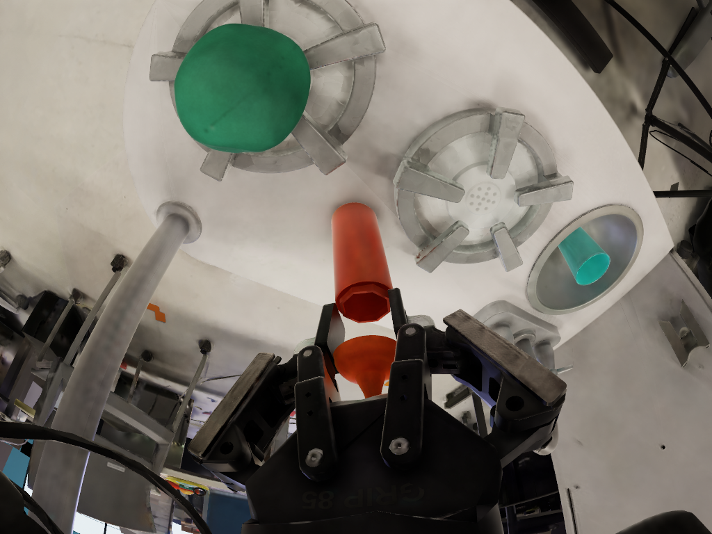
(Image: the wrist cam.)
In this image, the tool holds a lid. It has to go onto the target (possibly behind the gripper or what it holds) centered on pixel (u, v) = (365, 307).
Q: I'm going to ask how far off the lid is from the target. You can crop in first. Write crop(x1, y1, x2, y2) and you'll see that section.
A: crop(280, 280, 450, 450)
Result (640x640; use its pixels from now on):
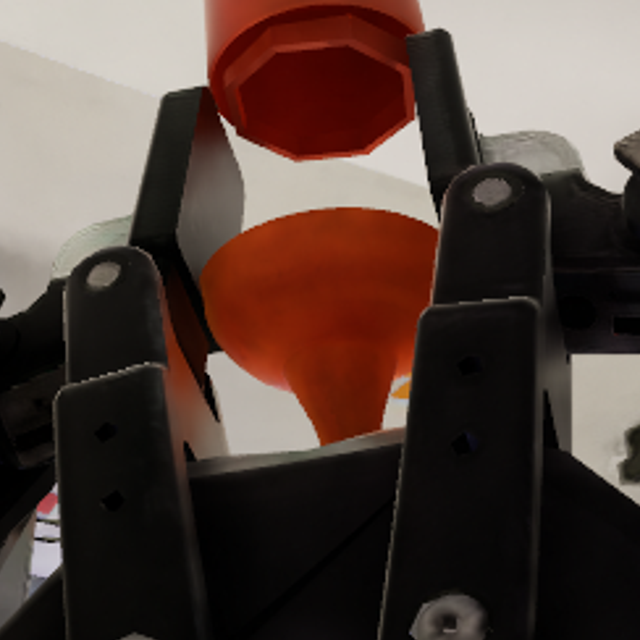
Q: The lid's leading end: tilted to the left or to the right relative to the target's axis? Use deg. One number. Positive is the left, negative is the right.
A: 1
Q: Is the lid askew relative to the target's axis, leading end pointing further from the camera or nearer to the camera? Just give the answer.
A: Further
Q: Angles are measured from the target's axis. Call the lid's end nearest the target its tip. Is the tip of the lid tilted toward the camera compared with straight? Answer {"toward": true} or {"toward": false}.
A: {"toward": false}
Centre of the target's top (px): (321, 104)
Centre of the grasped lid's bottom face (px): (331, 283)
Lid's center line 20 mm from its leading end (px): (340, 415)
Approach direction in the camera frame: [-0.01, -0.68, 0.73]
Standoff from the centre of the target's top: 30.6 mm
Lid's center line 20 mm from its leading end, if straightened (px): (337, 419)
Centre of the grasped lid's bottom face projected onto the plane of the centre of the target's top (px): (323, 107)
